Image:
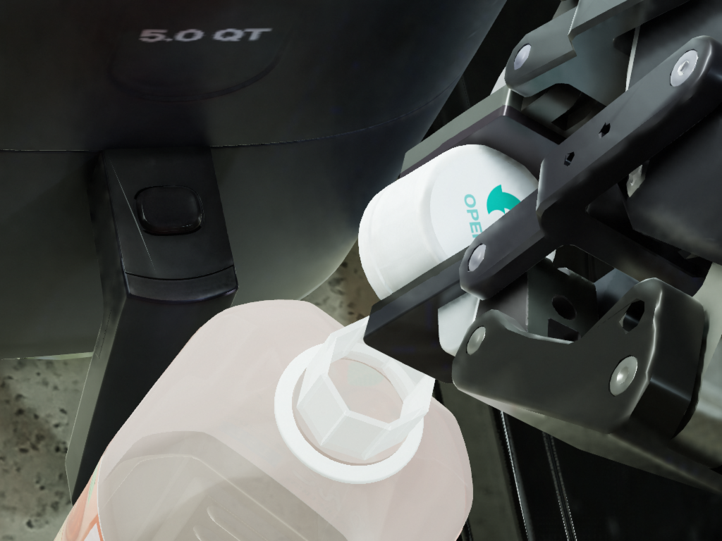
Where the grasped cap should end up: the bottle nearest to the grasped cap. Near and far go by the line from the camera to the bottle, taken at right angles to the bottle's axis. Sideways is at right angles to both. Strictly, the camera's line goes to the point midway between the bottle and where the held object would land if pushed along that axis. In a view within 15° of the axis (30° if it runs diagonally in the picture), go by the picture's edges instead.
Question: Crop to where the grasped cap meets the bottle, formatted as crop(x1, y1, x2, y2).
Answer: crop(160, 120, 530, 490)
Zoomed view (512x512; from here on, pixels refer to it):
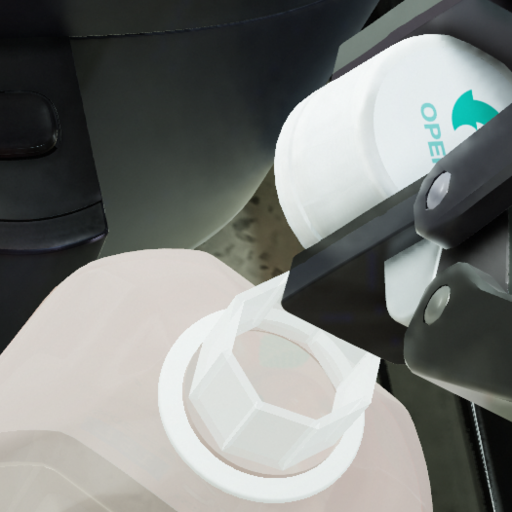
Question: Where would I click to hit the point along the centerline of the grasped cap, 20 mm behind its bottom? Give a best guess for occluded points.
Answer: (450, 136)
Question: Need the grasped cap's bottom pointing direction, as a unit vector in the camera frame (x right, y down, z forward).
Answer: [-0.50, 0.33, 0.80]
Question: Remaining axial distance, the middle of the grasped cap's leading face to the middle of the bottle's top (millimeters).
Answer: 34.1 mm
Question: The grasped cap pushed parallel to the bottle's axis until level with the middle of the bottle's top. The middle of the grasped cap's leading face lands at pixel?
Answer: (293, 288)
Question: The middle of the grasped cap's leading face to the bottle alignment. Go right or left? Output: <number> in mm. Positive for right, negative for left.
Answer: 6.7
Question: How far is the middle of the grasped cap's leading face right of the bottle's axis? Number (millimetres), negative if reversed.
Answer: -6.7
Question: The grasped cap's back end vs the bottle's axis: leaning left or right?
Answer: Right
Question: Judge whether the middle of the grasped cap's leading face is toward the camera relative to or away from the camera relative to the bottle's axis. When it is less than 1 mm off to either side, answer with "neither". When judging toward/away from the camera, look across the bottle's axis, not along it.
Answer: Away
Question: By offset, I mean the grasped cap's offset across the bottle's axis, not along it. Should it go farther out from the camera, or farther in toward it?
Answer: Farther in toward the camera, 7.1 mm.
